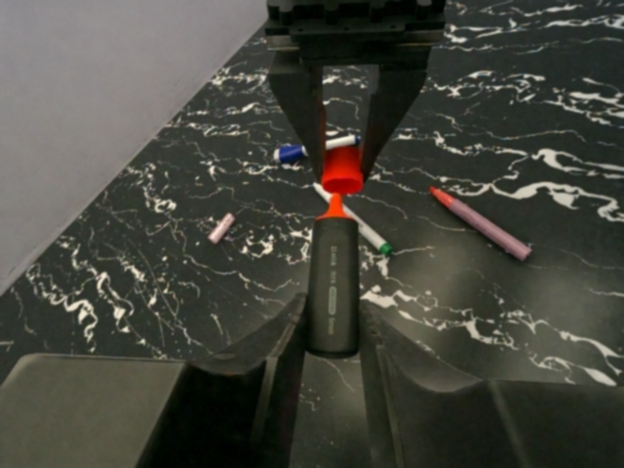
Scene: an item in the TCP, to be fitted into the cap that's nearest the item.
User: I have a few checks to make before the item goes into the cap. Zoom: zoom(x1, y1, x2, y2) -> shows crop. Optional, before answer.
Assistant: zoom(290, 150, 390, 250)
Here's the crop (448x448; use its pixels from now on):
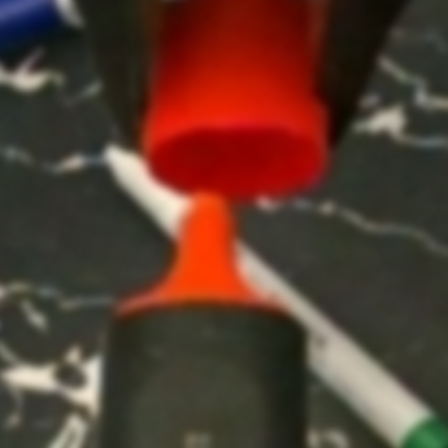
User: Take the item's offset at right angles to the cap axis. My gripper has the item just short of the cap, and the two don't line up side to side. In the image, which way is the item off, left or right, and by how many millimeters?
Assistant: Left, 3.6 mm
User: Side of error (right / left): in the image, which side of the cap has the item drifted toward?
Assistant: Left
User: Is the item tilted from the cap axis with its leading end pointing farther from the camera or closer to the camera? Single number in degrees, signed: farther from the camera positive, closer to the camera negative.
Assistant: 3
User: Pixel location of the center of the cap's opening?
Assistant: (234, 164)
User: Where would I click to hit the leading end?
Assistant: (208, 192)
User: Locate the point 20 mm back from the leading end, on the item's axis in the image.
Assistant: (205, 297)
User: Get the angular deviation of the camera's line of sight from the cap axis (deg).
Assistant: 47
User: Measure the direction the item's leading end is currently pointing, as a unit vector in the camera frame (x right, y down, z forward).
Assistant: [0.07, -0.80, 0.60]
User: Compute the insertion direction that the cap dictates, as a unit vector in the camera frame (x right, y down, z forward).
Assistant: [0.08, -0.83, 0.55]
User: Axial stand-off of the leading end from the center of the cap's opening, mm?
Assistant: 5.7 mm
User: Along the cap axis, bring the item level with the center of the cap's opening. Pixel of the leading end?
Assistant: (209, 163)
